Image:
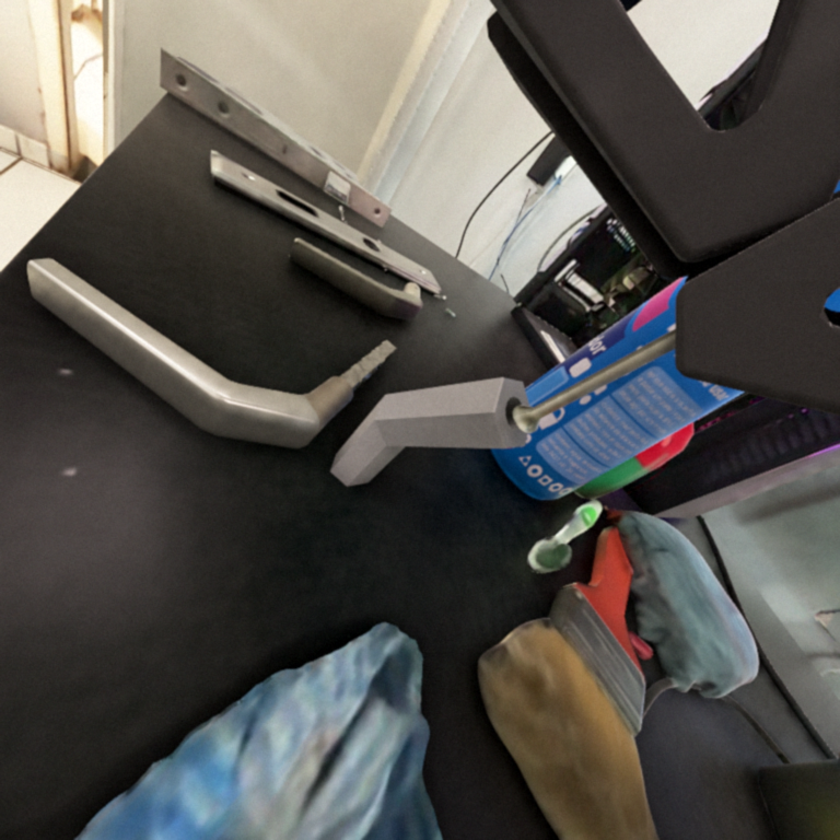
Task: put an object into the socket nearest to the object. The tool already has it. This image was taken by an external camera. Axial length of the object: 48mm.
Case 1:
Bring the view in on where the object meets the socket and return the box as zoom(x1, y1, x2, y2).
zoom(440, 280, 680, 520)
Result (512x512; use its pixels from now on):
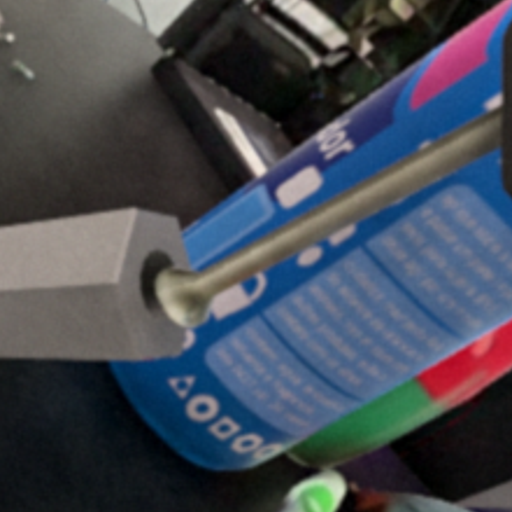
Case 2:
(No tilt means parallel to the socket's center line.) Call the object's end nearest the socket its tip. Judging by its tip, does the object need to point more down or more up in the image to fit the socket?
up
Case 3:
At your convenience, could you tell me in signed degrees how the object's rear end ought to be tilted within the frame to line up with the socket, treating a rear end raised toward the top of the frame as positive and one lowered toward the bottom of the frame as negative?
-23.6°
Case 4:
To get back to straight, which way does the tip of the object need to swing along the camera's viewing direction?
Toward the camera
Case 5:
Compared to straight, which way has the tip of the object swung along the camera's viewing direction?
Away from the camera
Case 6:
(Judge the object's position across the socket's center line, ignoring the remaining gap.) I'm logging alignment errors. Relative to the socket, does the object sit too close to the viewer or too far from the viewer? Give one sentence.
It sits too close to the viewer.
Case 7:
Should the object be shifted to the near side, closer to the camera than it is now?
No
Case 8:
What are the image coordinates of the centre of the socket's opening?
(160, 284)
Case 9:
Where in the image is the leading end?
(176, 300)
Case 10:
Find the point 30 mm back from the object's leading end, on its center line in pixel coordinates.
(478, 141)
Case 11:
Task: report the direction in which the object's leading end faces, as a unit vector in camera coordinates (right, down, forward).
[-0.62, 0.44, 0.65]
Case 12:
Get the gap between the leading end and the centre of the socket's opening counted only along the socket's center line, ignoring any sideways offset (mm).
2.4 mm
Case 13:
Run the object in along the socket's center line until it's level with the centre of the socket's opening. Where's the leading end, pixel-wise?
(156, 301)
